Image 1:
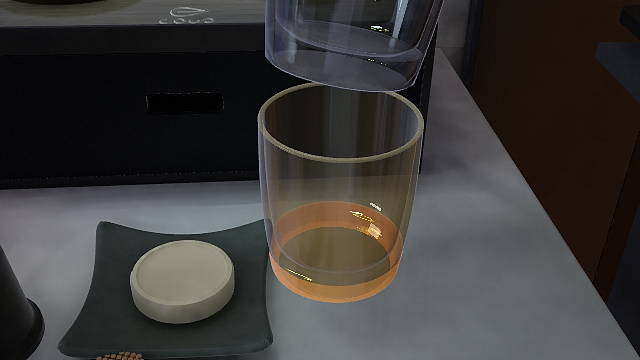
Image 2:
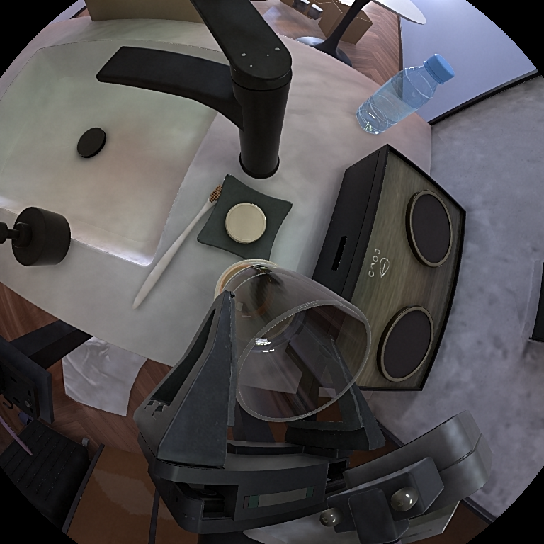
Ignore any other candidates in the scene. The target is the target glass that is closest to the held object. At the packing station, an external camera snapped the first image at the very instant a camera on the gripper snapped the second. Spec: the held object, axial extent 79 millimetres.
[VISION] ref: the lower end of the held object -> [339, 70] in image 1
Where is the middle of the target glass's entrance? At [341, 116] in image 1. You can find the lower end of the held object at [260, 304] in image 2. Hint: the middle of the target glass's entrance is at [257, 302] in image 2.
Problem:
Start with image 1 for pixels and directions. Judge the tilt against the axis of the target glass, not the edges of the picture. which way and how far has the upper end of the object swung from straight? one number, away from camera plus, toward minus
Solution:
+11.9°
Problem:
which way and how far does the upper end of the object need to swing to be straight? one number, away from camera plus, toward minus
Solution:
-11.9°
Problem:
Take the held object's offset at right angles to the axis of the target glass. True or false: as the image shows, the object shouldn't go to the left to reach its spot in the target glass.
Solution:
True
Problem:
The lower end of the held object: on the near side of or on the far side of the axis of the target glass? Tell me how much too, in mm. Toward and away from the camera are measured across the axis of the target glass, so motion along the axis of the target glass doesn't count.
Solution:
3 mm to the near side
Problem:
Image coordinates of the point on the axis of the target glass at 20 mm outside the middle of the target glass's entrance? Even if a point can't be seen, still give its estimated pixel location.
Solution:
[342, 74]
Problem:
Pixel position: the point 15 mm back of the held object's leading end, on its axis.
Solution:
[346, 34]
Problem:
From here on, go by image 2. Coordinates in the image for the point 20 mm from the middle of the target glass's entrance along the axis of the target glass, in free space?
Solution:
[261, 307]
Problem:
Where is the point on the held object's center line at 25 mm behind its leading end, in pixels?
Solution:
[271, 319]
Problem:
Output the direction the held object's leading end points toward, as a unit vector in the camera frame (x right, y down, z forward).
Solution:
[-0.34, -0.27, 0.90]
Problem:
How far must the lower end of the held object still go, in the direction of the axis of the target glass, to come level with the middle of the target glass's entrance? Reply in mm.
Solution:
23 mm
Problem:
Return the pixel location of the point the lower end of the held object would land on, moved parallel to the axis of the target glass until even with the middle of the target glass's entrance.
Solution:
[254, 299]
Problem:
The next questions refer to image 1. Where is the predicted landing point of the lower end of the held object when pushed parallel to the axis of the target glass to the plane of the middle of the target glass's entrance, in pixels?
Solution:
[337, 119]
